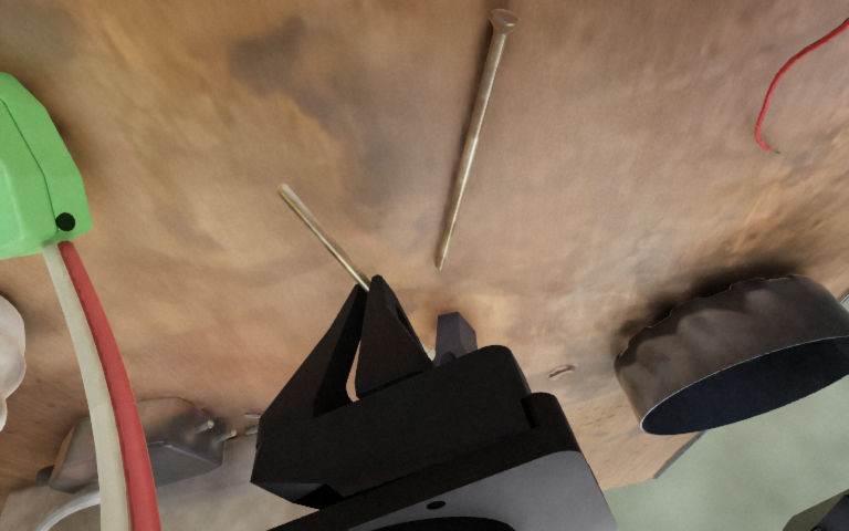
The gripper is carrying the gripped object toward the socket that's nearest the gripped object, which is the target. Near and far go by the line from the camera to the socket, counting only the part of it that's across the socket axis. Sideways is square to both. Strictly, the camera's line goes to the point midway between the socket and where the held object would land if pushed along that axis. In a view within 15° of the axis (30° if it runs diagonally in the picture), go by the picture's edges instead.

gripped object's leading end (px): (428,355)
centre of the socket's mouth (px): (448,360)
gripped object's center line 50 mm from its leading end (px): (385,306)
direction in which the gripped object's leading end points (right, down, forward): [0.38, 0.57, 0.73]
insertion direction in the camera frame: [0.44, 0.51, 0.74]
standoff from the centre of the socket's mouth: 10.5 mm
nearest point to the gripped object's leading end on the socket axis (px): (439,353)
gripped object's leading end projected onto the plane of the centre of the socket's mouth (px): (437,362)
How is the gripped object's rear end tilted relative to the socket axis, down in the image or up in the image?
up
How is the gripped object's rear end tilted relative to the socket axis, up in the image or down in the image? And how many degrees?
up, 5°
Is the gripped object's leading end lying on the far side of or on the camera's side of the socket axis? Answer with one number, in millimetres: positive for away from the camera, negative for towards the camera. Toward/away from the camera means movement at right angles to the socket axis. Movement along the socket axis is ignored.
4.5
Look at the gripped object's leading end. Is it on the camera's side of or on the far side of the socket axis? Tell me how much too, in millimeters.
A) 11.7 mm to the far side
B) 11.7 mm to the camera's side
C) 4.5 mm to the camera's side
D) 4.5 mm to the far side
D
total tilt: 5°
